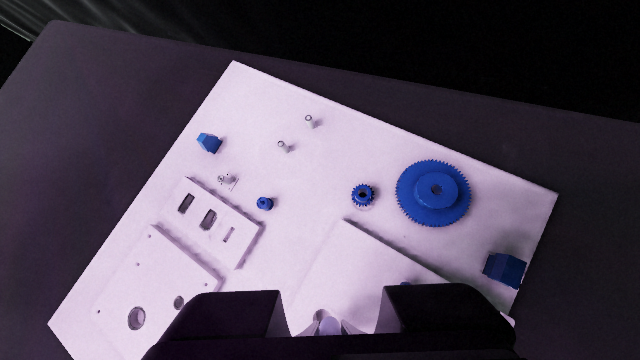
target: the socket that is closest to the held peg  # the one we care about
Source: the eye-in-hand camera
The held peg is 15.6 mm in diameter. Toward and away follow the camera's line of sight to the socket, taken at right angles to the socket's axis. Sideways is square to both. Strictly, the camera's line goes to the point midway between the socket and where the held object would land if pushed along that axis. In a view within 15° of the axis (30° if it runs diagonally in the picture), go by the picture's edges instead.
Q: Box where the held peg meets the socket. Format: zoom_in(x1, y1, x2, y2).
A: zoom_in(280, 250, 380, 350)
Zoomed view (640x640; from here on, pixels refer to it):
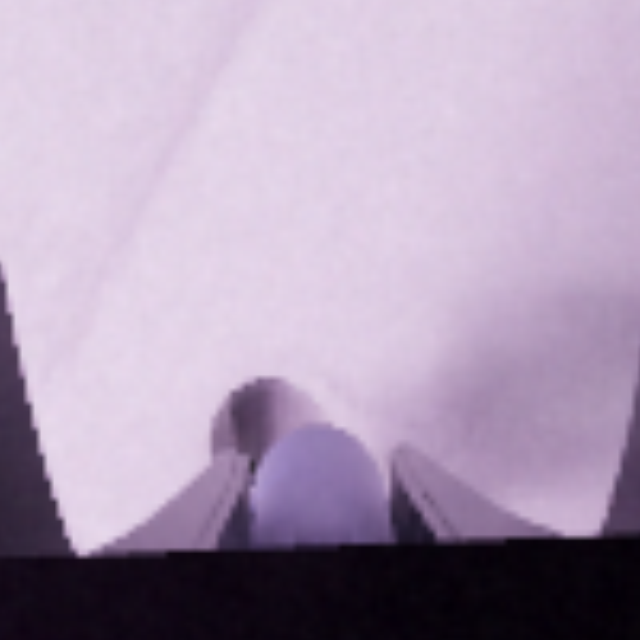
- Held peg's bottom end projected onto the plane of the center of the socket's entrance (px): [344, 422]
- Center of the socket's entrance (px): [272, 449]
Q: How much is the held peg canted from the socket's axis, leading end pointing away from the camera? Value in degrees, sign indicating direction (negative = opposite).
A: +11
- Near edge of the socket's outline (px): [297, 384]
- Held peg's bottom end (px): [319, 502]
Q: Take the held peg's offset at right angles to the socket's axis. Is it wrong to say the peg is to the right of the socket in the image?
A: No
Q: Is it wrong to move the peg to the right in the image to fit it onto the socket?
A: Yes
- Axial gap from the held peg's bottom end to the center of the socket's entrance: 24 mm
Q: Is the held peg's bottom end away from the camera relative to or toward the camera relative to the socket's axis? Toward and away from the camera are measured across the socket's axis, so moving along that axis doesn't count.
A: Toward
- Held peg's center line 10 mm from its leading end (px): [321, 528]
